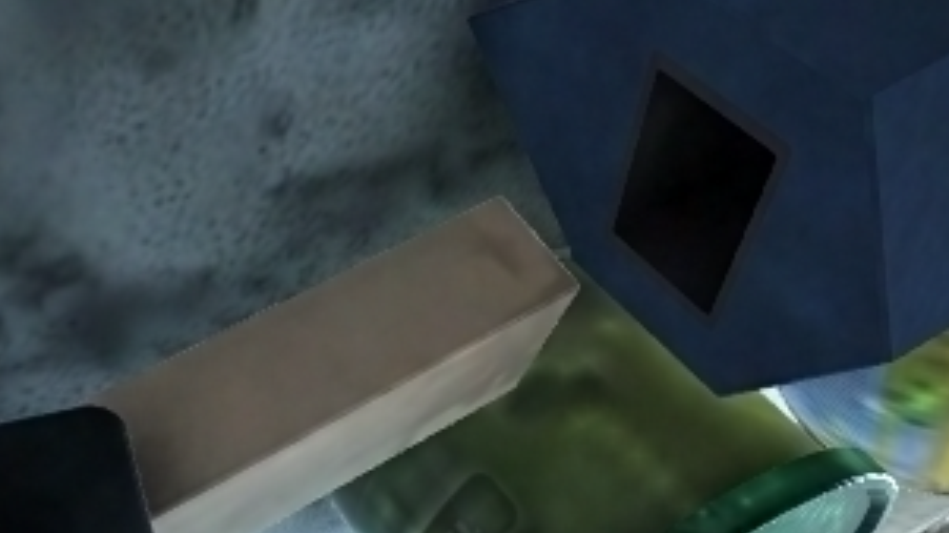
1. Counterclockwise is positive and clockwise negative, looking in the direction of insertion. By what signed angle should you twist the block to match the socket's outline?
+11°

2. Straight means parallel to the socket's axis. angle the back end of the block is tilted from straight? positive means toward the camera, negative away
+5°

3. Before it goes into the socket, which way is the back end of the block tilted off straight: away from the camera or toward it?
The back end is tilted 5° toward the camera.

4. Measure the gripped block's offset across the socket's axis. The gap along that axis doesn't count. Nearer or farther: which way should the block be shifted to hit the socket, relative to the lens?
Nearer
